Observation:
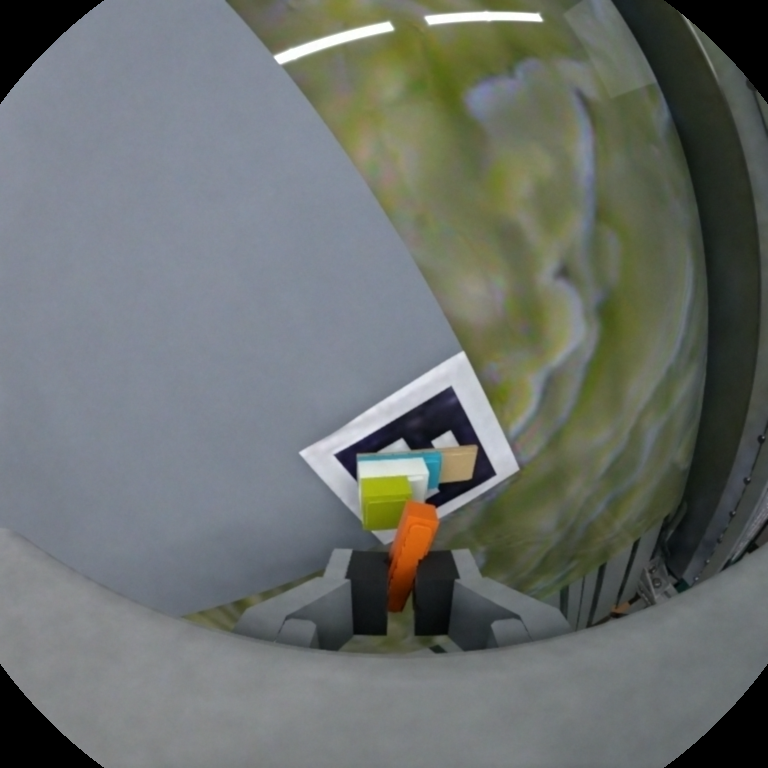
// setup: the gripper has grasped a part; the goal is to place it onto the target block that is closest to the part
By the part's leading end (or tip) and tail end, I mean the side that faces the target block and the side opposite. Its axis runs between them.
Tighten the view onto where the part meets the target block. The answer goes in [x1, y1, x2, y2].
[310, 440, 460, 590]
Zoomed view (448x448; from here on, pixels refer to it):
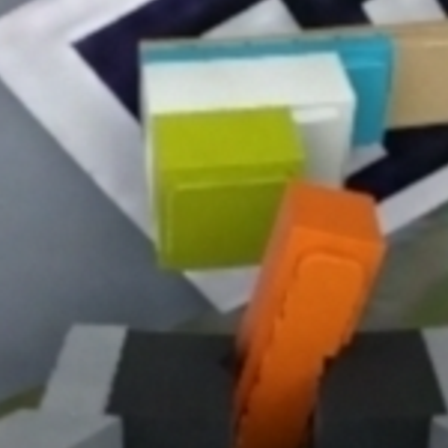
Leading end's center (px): (282, 328)
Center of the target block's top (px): (233, 228)
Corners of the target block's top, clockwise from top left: (168, 186), (300, 176), (291, 265), (169, 275)
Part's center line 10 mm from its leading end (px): (283, 390)
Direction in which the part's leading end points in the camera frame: [0.04, -0.08, 1.00]
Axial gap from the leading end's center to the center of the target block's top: 16 mm
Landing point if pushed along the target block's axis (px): (254, 213)
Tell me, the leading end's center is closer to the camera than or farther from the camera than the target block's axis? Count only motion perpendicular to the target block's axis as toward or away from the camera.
Closer
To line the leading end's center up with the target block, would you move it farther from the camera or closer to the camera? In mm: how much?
Farther, 2 mm
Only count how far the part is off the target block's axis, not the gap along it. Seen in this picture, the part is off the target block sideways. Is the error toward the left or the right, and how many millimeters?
Toward the right, 3 mm
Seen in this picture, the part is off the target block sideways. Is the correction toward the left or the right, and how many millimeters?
Toward the left, 3 mm
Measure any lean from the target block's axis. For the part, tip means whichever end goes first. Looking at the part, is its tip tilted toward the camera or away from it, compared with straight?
away
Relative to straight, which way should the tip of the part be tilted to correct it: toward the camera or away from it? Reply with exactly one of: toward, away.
toward
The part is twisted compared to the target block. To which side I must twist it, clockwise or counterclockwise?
Counterclockwise
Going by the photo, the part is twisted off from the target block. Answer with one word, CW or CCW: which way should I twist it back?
CCW
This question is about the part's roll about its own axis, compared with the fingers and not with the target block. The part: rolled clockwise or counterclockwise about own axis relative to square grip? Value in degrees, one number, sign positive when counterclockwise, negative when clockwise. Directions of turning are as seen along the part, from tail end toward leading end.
-15
